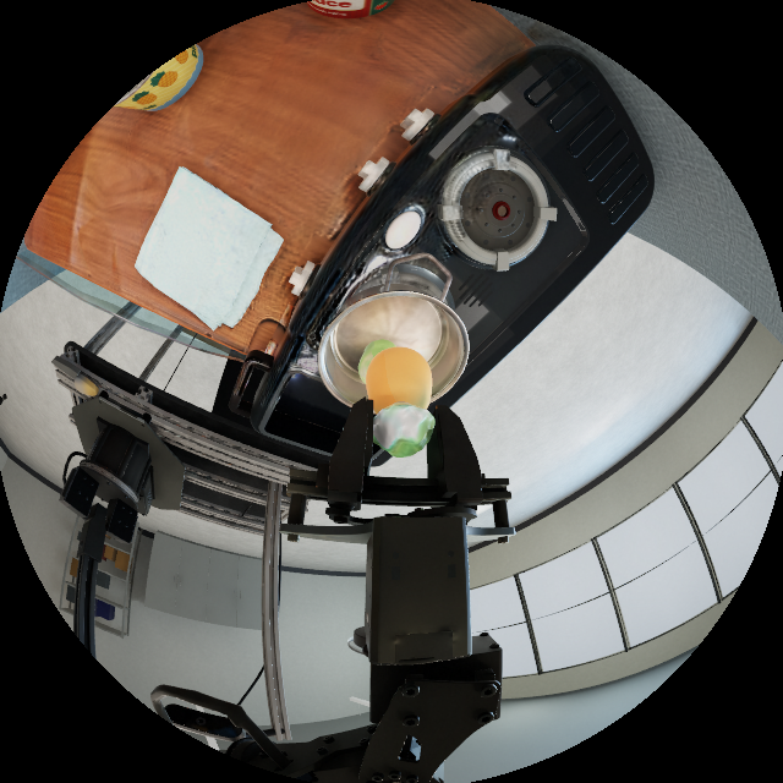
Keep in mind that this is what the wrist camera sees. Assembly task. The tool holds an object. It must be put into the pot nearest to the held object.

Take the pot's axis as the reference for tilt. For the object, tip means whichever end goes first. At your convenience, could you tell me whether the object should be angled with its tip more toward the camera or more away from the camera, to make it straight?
Toward
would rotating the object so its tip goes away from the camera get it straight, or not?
no
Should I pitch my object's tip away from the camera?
No.
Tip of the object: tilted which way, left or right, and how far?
5.7° to the right
